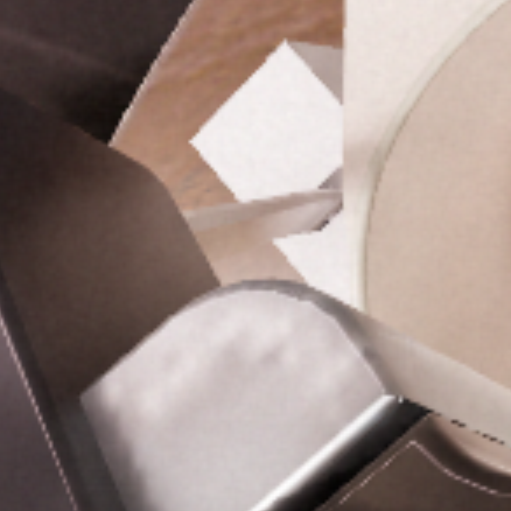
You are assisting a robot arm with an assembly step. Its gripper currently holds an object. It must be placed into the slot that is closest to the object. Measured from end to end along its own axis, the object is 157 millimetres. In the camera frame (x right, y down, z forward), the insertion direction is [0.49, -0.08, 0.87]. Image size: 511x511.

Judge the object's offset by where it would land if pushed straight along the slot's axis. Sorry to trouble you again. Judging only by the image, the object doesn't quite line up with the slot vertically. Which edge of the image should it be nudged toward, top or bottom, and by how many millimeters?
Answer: Top, 2 mm
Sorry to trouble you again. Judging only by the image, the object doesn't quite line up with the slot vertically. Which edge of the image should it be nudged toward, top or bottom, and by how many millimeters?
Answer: Top, 2 mm
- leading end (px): [323, 211]
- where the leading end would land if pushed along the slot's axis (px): [330, 210]
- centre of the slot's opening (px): [329, 199]
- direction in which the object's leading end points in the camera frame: [0.37, -0.07, 0.93]
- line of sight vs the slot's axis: 21°
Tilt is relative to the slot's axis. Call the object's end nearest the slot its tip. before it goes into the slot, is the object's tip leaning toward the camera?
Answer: no
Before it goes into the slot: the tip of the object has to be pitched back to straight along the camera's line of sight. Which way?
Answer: Toward the lens
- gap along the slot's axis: 0.3 cm
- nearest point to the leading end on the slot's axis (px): [322, 200]
